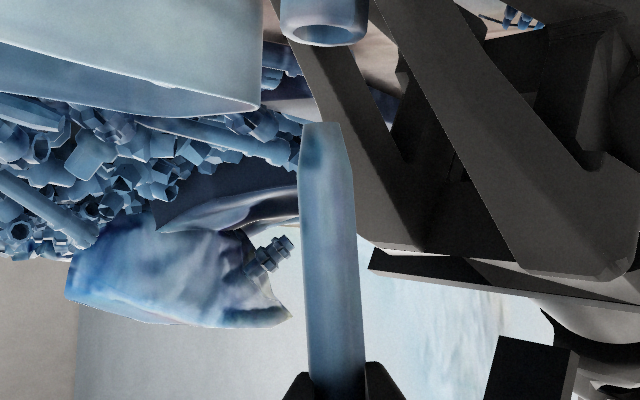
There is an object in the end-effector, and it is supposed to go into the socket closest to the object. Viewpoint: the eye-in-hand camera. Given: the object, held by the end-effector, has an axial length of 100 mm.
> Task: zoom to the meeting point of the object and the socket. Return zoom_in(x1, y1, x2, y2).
zoom_in(190, 0, 580, 390)
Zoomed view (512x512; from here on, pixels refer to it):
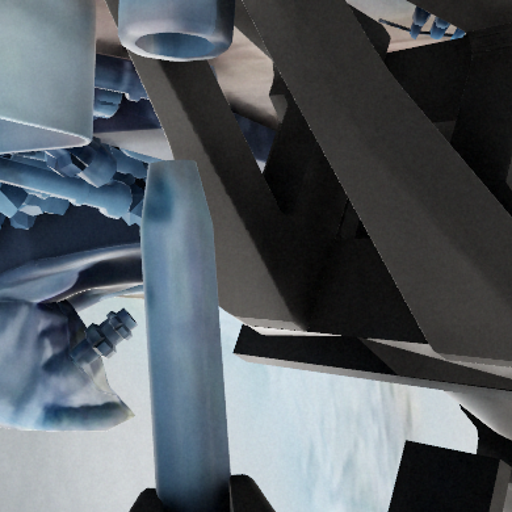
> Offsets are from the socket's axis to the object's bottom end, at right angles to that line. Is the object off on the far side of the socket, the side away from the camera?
Yes
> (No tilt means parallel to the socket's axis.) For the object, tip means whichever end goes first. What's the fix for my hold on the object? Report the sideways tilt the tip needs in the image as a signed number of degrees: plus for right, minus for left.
7°
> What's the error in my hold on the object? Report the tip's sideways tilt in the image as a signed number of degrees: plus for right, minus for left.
-7°
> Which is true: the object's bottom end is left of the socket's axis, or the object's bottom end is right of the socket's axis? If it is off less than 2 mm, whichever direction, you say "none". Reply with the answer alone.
none
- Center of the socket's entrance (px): (175, 45)
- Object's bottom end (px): (171, 163)
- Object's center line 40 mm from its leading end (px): (191, 446)
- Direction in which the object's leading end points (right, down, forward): [-0.07, -1.00, 0.02]
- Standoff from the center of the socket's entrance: 14 mm
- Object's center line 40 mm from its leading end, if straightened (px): (158, 447)
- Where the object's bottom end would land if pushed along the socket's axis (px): (176, 62)
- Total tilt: 7 degrees
